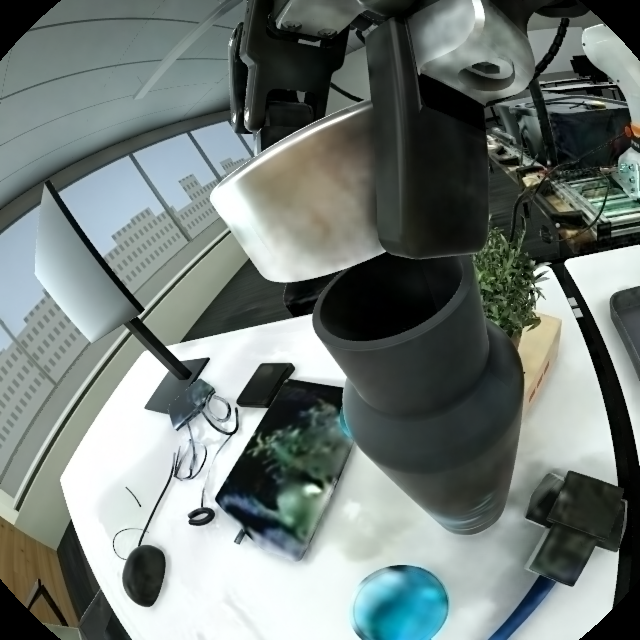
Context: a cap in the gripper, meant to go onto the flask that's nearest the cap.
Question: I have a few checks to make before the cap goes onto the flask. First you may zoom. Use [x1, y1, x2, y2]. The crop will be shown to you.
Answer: [190, 90, 530, 430]
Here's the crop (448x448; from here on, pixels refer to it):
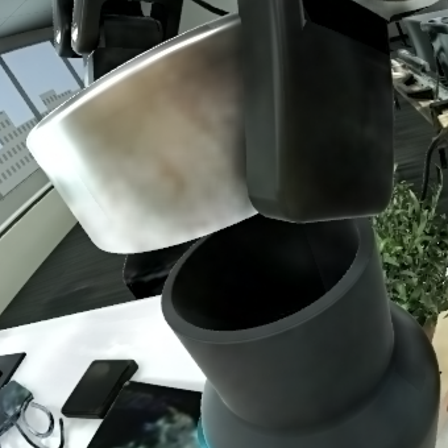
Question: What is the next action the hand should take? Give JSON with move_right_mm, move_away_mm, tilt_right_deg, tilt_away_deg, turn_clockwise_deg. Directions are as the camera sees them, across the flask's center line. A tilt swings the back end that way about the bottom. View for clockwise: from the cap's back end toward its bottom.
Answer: {"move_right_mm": -0.9, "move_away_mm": -2.3, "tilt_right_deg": -1, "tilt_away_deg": 0, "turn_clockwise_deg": 0}
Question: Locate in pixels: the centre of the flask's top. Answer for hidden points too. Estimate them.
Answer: (260, 254)
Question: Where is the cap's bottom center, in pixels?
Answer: (221, 164)
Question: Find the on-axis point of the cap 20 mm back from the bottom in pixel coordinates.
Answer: (171, 72)
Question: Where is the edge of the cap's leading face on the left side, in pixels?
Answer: (96, 228)
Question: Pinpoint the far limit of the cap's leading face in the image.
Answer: (207, 139)
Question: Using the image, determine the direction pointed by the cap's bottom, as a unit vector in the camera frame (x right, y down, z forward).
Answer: [0.47, 0.72, 0.51]
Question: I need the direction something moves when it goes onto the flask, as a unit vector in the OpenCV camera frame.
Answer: [0.48, 0.71, 0.51]
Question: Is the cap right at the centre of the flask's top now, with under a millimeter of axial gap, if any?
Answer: no
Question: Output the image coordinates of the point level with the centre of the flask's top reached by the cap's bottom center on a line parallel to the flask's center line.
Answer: (261, 248)
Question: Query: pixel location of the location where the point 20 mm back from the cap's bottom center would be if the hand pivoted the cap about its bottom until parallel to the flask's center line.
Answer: (170, 72)
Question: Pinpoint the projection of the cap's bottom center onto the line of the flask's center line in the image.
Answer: (218, 169)
